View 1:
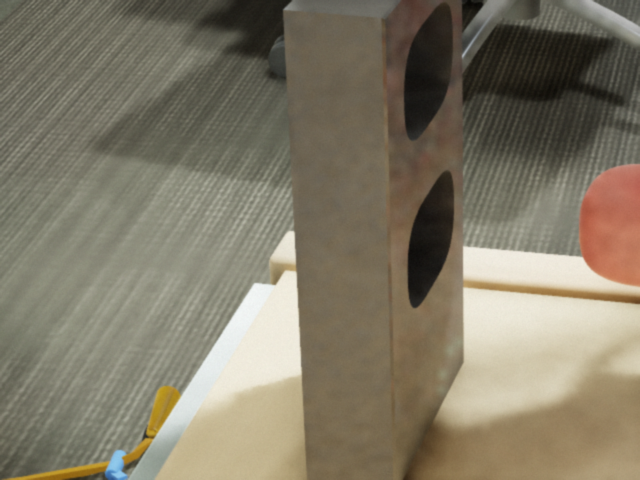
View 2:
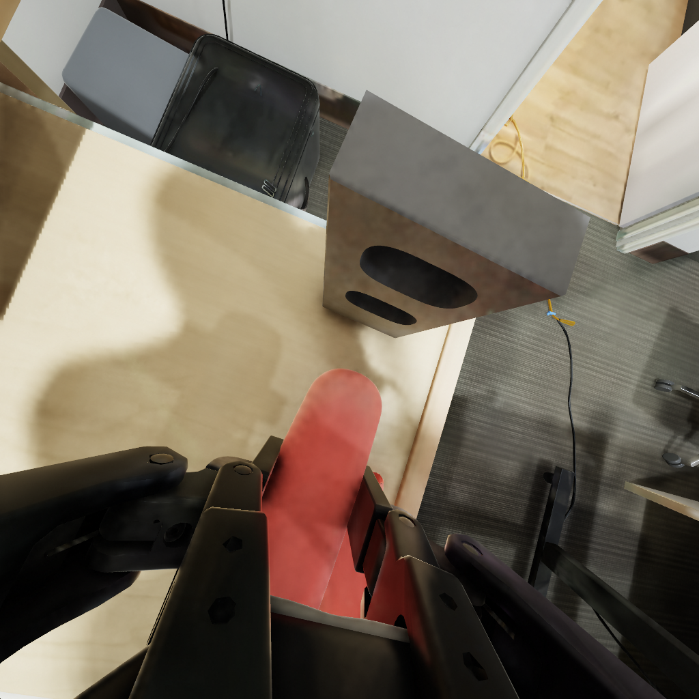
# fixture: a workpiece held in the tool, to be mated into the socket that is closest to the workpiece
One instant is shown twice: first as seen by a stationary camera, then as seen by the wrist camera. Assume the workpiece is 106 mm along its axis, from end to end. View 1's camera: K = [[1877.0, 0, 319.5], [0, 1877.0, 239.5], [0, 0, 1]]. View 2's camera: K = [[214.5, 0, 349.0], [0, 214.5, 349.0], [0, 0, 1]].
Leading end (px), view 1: (581, 217)
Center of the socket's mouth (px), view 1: (431, 238)
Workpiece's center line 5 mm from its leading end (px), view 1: (603, 219)
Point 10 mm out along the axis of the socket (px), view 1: (473, 243)
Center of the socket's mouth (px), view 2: (380, 309)
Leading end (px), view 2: (356, 371)
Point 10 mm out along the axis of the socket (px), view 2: (373, 326)
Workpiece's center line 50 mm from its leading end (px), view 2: (315, 477)
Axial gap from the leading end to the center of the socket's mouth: 35.0 mm
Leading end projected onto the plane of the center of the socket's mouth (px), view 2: (383, 303)
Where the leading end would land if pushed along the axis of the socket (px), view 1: (429, 200)
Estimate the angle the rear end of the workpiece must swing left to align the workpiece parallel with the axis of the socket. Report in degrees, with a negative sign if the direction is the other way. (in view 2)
0
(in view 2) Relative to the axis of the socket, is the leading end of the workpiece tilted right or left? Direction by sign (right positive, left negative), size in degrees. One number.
0
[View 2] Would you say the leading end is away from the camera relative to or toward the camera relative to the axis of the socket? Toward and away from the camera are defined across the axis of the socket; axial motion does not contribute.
Toward
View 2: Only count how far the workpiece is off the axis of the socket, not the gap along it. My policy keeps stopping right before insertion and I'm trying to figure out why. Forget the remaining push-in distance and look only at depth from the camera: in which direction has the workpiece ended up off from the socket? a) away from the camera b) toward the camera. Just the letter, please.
b
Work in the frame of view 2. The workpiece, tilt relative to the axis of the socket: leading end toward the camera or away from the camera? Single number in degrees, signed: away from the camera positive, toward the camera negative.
0
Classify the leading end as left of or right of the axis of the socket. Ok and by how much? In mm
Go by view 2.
Right, 0.6 mm
